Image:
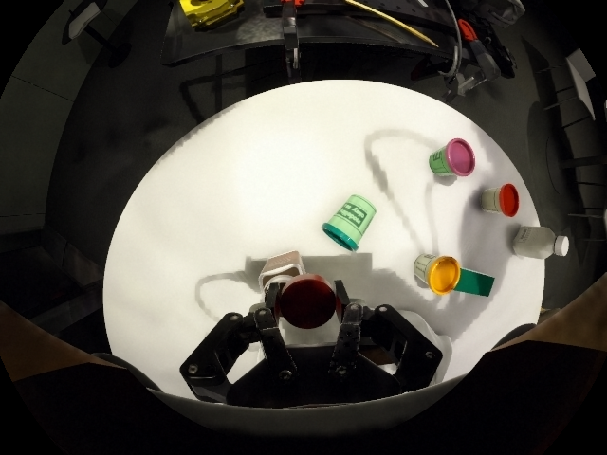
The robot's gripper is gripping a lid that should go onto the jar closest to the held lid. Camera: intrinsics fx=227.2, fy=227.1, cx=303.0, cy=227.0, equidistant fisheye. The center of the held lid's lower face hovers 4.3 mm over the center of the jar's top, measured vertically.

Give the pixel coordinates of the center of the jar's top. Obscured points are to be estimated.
(283, 300)
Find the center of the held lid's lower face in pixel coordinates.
(307, 298)
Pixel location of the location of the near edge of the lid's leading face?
(308, 273)
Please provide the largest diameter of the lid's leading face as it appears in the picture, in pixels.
53 px
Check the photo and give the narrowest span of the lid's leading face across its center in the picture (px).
47 px
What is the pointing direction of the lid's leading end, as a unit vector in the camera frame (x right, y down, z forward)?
[-0.02, -0.10, 1.00]
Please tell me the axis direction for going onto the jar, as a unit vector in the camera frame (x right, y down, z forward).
[-0.03, -0.08, 1.00]
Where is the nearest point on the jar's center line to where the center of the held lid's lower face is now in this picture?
(283, 302)
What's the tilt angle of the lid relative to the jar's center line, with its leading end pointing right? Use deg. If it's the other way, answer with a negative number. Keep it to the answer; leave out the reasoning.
1
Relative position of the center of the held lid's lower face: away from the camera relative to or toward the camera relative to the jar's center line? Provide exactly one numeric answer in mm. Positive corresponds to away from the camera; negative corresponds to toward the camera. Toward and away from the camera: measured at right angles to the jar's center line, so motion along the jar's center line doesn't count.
-4.1
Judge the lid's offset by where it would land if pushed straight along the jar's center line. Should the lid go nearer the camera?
No
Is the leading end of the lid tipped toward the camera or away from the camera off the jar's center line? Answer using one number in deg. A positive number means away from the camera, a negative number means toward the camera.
-1
